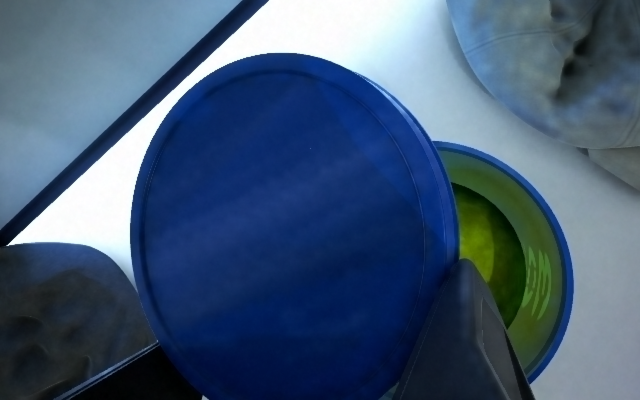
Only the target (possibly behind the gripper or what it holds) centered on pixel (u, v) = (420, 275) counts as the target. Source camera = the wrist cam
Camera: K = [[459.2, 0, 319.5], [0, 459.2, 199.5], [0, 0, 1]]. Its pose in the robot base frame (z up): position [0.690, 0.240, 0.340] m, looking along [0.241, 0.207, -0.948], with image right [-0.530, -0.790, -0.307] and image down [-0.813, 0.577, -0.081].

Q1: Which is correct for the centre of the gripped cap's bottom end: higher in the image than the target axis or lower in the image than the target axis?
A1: Higher

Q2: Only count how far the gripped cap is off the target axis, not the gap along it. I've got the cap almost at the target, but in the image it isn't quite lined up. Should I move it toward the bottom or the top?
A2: bottom

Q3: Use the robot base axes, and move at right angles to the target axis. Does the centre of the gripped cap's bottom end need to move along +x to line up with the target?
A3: No

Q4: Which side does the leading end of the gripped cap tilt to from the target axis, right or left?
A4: Right

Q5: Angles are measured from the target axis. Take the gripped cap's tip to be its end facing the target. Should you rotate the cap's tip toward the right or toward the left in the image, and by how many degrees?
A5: Toward the left, 9.6°

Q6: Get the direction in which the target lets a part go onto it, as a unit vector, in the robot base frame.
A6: [0.00, 0.00, -1.00]

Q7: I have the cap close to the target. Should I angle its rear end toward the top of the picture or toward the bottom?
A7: Top

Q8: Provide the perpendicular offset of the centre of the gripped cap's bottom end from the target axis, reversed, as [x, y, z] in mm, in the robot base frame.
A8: [-24.2, -16.8, 0.0]

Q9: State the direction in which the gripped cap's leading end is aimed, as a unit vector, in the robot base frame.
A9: [-0.03, -0.18, -0.98]
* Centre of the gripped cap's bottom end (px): [283, 235]
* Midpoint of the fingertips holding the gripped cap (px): [309, 311]
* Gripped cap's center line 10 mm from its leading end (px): [258, 239]
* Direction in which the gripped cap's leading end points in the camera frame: [0.46, 0.00, 0.89]
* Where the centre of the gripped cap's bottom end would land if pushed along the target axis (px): [324, 236]
